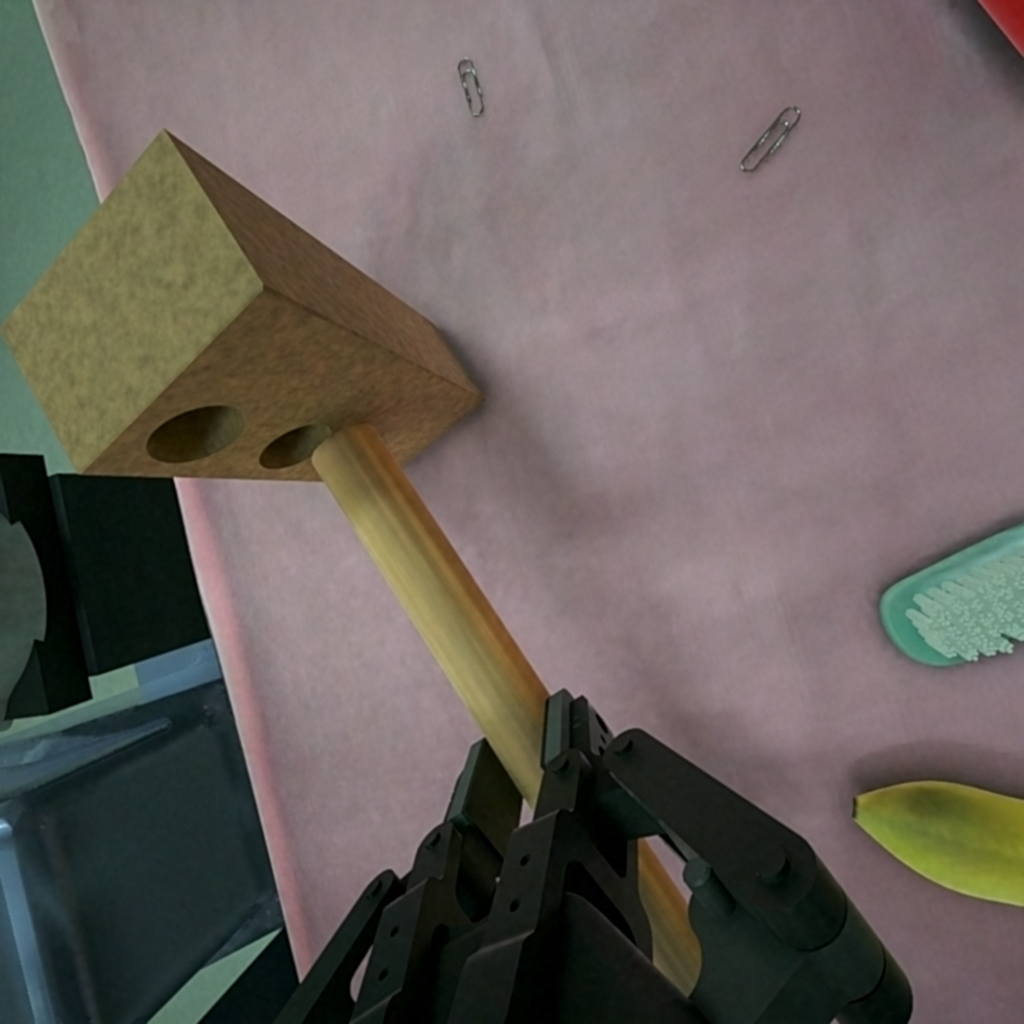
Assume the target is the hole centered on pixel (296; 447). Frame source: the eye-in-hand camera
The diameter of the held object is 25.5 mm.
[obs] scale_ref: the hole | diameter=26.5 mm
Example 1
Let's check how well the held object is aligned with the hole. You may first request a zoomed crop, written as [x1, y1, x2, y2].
[210, 270, 570, 630]
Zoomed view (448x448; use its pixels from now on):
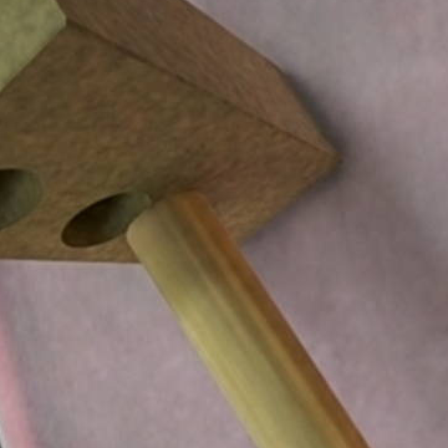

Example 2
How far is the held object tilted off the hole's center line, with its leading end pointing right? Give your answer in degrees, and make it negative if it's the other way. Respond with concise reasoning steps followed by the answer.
Leading end at [165, 216]
50 mm back along its center line: [257, 359]
If it were straight, that would be at [256, 360]
The difference has a component of 1.8 px right
At about 3.62 px/mm, that's 1.8 / 3.62 = 0.5 mm
Its rear end leans asin(0.5 / 50) = 1° that way, so its leading end points left
Answer: -1

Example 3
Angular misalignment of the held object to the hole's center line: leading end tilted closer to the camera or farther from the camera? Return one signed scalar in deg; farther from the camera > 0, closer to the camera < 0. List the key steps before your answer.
If it were straight, the held object would be seen about 67° from end-on
It's seen about 67° from end-on
Its rear end leans 67 - 67 = 0°
Answer: 0

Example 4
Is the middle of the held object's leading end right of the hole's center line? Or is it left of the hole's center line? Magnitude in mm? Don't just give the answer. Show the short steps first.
Leading end at [165, 216], hole at [107, 220]
Gap along the axis ≈ 6.8 mm
Pushed straight in, it lands at [153, 198]
Its miss has a component of 51.4 px right
Scale that way ≈ 3.57 px/mm
Offset = 51.4 / 3.57 = 14.4 mm
Answer: right, 14.4 mm

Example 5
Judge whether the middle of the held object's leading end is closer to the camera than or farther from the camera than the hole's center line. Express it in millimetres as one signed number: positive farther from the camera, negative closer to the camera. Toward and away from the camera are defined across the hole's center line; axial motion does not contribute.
1.2

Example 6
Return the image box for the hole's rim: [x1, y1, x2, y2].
[61, 191, 150, 248]

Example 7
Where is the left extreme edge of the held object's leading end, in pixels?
[125, 238]

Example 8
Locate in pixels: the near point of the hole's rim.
[93, 202]

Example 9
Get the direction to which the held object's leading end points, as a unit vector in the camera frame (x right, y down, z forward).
[-0.56, -0.82, 0.12]

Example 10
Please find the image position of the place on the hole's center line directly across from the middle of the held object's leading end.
[119, 239]
